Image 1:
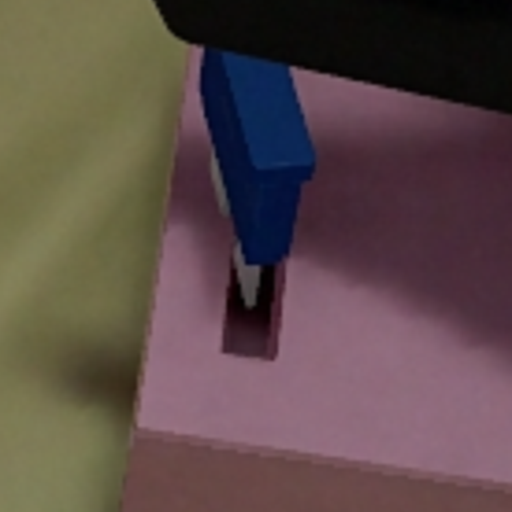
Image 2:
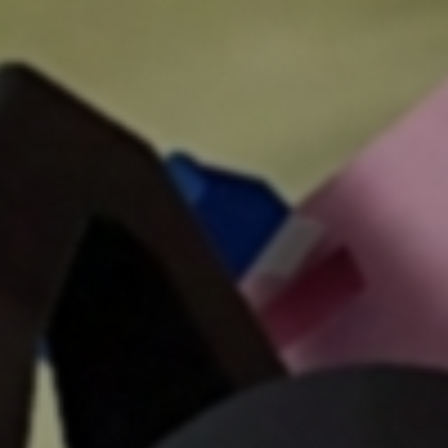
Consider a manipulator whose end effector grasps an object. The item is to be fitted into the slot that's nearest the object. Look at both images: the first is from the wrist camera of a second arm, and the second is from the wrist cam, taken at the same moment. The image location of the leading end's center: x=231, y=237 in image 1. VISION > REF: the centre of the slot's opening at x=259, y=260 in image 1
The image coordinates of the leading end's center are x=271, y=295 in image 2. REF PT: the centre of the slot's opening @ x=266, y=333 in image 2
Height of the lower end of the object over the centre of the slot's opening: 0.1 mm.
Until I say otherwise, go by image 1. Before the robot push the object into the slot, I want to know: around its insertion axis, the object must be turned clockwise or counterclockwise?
Clockwise
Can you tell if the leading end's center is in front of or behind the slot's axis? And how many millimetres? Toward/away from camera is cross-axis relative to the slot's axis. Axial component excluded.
2 mm behind
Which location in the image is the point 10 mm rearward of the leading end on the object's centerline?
x=245, y=147
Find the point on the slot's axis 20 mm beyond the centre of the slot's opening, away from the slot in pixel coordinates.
x=298, y=74
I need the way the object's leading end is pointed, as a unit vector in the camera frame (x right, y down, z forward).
[0.02, 0.61, 0.79]
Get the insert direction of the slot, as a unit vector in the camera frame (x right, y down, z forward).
[0.00, 0.61, 0.79]
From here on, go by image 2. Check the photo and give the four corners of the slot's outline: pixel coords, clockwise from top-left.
x=170, y=375, x=345, y=242, x=367, y=286, x=190, y=419
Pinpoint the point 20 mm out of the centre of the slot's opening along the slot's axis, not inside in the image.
x=93, y=310
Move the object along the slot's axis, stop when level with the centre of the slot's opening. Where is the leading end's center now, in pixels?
x=272, y=295
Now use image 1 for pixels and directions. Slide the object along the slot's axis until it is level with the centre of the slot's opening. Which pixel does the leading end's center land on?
x=231, y=238
